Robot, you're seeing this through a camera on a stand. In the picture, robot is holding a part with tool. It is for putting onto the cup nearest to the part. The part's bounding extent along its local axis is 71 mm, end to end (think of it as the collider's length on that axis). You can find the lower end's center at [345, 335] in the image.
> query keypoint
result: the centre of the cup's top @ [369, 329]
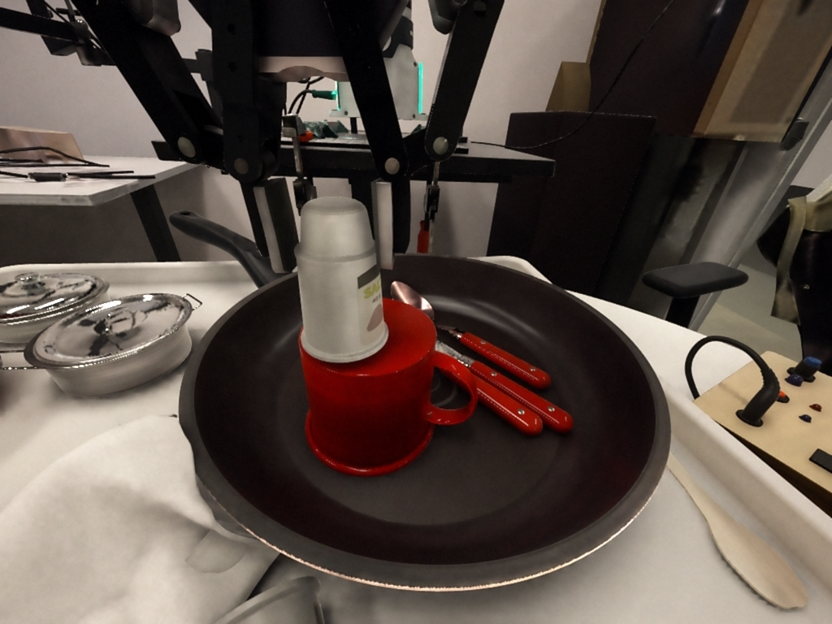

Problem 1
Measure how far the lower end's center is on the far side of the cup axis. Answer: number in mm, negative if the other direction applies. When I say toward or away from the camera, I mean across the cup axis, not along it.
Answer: -12

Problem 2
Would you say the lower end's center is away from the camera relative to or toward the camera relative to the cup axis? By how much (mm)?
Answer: 12 mm toward
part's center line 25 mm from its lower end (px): [342, 295]
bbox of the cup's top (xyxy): [298, 297, 436, 376]
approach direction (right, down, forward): [-0.05, 0.85, 0.52]
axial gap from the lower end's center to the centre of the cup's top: 5 mm
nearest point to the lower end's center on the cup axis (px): [369, 321]
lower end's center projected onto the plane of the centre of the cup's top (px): [346, 342]
